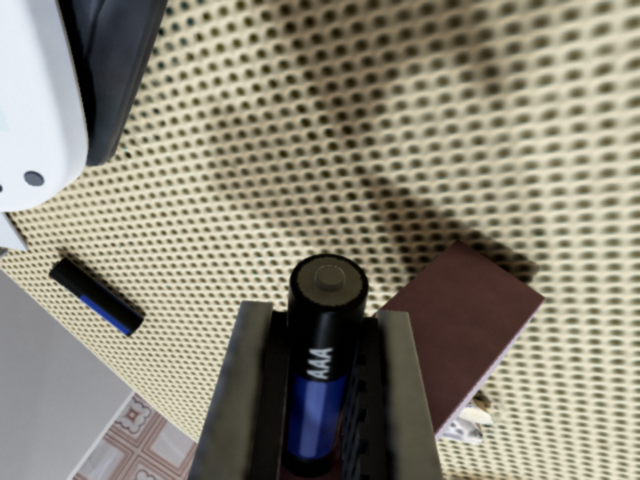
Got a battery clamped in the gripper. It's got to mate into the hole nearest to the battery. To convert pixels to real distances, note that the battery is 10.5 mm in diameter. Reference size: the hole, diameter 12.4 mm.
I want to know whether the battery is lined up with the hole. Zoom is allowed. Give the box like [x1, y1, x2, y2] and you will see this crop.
[240, 260, 460, 480]
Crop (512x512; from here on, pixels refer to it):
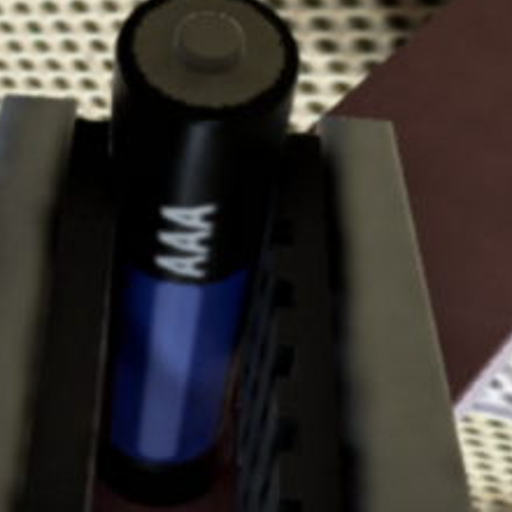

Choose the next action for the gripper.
Swing the battery's rear end 4.1° right, pivoting on its leading end. Then slide it straight in.

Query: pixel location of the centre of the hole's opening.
(158, 428)

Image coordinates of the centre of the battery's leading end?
(160, 411)

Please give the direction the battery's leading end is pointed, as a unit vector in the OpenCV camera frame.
[-0.08, 0.72, 0.69]

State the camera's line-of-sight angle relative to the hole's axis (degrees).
24.2

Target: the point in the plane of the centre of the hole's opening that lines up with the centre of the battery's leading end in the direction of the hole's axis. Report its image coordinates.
(155, 426)

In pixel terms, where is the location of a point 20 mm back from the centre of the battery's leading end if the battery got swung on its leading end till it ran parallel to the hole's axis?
(196, 285)
